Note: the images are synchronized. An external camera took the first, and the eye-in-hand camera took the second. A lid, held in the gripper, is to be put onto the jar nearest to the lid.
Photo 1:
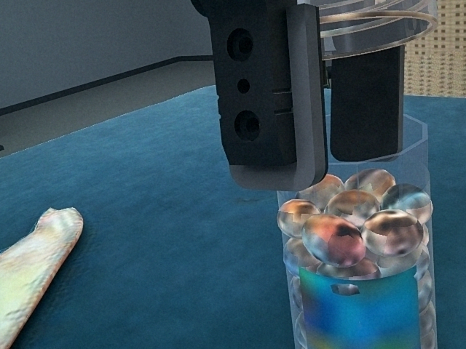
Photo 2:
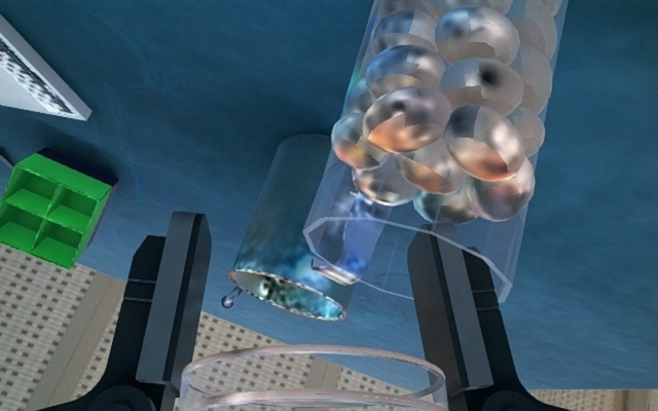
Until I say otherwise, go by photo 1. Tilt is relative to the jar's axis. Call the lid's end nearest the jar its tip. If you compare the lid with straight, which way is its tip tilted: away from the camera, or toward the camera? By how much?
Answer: Toward the camera, 18 degrees
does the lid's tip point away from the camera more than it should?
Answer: no
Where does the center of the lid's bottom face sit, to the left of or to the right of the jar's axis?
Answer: left
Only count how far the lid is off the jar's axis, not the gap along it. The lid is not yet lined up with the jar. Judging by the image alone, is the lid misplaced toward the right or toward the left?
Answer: Toward the left
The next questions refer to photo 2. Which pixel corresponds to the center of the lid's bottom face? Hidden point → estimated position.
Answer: [313, 378]
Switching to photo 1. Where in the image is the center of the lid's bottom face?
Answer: [326, 45]
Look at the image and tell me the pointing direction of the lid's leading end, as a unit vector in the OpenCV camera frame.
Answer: [0.09, 0.99, 0.09]
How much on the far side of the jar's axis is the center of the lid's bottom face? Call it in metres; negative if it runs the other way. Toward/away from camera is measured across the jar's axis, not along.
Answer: -0.0110
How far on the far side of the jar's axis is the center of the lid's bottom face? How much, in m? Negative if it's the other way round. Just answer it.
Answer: -0.0110
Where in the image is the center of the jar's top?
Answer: [346, 134]
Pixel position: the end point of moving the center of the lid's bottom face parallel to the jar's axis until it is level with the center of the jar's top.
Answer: [335, 147]
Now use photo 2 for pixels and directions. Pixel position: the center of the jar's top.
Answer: [403, 266]
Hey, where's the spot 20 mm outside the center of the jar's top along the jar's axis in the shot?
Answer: [379, 350]
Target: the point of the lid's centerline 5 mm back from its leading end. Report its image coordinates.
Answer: [313, 403]
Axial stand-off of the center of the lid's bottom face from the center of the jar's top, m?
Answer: 0.0300 m
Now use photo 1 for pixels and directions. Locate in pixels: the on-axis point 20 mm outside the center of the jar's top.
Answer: [341, 72]
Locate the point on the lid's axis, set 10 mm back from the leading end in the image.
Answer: [323, 7]
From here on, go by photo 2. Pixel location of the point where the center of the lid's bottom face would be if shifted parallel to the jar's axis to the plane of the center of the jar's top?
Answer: [355, 252]
